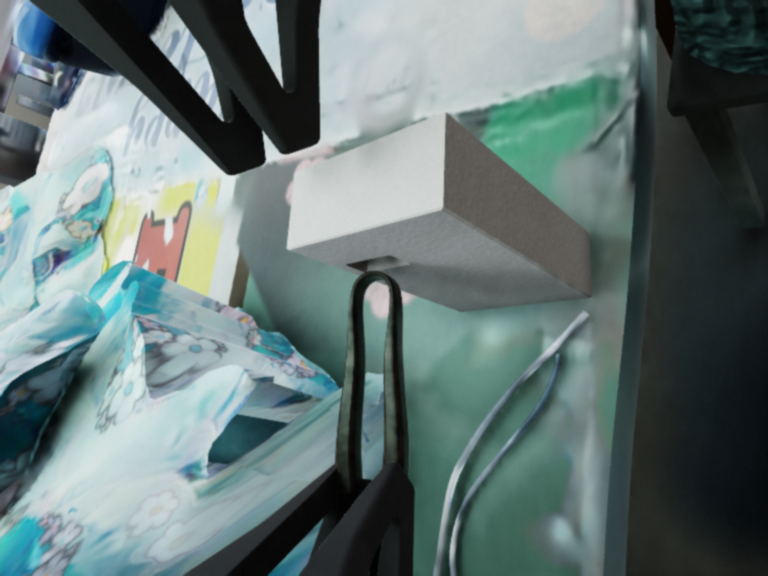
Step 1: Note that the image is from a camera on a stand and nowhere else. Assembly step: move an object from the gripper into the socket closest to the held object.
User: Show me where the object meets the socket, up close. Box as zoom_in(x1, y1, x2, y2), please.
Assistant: zoom_in(240, 190, 540, 490)
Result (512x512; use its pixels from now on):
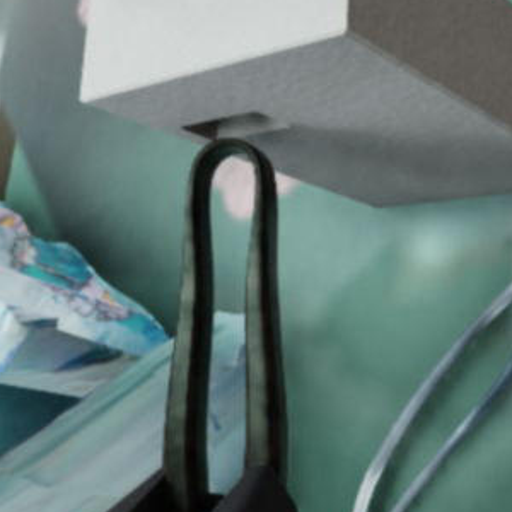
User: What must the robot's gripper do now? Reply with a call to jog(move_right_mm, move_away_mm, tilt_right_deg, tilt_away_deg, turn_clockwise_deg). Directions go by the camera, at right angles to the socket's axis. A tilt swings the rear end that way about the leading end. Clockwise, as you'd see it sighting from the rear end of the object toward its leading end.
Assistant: jog(0.1, -0.2, -2, -2, -18)
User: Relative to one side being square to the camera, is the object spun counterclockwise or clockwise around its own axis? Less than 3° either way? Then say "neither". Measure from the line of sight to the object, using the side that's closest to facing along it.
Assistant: counterclockwise
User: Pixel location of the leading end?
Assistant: [233, 141]
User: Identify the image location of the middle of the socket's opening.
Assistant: [234, 127]
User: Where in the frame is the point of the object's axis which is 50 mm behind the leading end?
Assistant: [227, 391]
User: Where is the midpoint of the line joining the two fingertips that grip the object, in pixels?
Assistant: [231, 481]
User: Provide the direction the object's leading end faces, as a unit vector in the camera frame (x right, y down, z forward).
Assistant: [0.02, -0.97, 0.22]
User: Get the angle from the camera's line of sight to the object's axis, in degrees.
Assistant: 75°
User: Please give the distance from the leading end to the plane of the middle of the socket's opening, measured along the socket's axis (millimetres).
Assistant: 3.0 mm
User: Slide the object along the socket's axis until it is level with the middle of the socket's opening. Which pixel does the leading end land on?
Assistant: [234, 127]
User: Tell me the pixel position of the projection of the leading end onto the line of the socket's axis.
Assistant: [233, 141]
